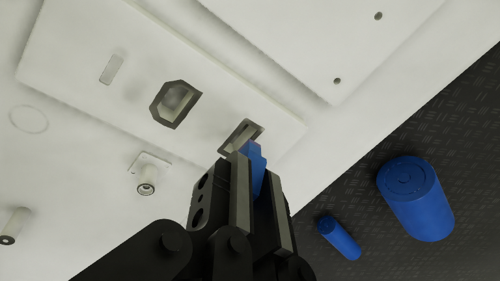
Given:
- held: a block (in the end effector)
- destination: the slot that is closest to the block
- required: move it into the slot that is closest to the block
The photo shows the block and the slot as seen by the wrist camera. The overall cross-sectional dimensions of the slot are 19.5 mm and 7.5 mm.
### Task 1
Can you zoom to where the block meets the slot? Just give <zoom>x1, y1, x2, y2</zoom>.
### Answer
<zoom>180, 100, 280, 200</zoom>
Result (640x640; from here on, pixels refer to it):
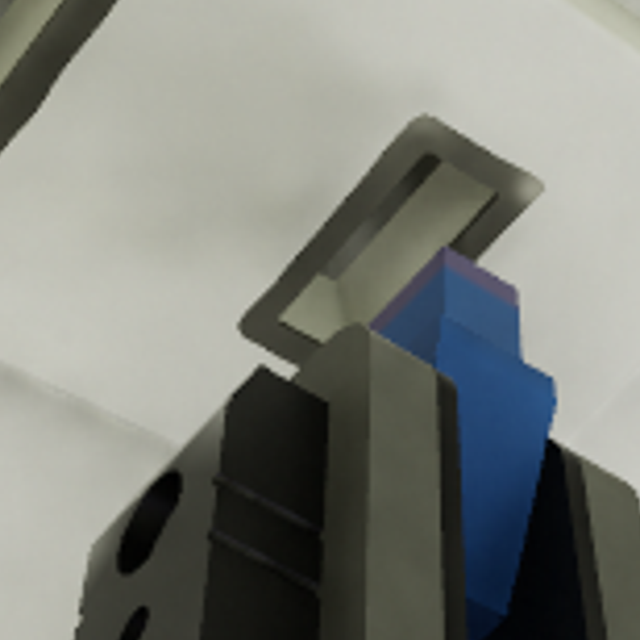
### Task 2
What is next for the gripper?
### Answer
Tilt the block's back end 8.2° to the right, pivoting on its leading end. Roll it 2.2° clockwise, as seen from its back end. Shift the block 2.0 mm further from the camera. Then guide it straight in.
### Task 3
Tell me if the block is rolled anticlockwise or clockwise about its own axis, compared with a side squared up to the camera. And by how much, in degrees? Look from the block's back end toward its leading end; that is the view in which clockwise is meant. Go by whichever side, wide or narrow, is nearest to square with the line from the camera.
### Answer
Clockwise, 35.7°
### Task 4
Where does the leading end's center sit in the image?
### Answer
(403, 347)
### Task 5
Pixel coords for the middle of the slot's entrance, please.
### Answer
(386, 259)
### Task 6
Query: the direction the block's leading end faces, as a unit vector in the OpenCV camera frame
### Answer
[-0.01, -0.62, 0.78]
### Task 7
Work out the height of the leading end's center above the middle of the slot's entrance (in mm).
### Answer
13.2 mm
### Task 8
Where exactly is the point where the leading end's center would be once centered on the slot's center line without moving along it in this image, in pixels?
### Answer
(408, 368)
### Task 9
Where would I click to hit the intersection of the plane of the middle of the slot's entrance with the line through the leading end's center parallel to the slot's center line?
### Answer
(380, 239)
